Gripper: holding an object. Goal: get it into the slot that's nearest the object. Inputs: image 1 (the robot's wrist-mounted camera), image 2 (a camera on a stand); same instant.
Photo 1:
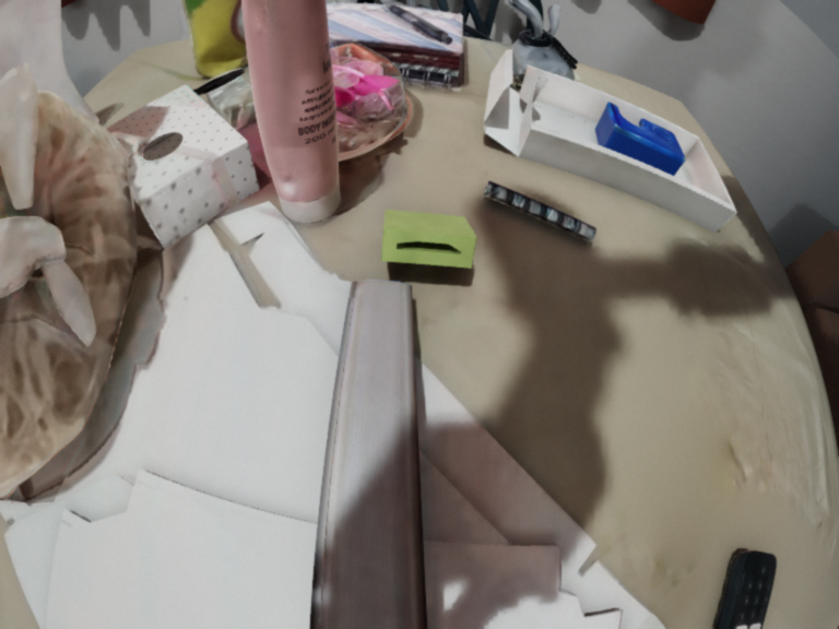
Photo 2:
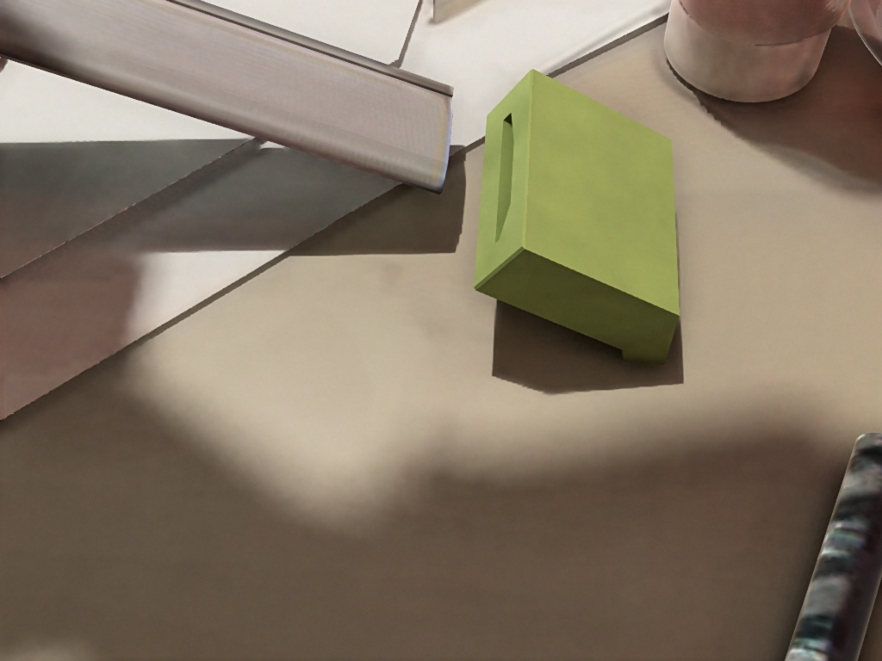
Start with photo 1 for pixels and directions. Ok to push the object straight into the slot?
No. Tilt the object's back end 9 degrees toward the viewer, pivoting on its leading end. Shift the object 25.2 mm to the right and 16.4 mm toward the viewer. Then slide it straight in.
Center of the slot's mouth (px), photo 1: [429, 247]
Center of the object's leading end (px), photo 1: [381, 282]
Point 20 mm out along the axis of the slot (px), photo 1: [433, 262]
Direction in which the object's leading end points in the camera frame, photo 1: [-0.04, -0.64, 0.77]
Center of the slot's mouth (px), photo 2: [505, 173]
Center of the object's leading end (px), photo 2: [448, 137]
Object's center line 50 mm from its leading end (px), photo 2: [232, 66]
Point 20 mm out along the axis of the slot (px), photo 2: [420, 133]
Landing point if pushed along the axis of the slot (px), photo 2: [461, 144]
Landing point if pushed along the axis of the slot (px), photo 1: [382, 279]
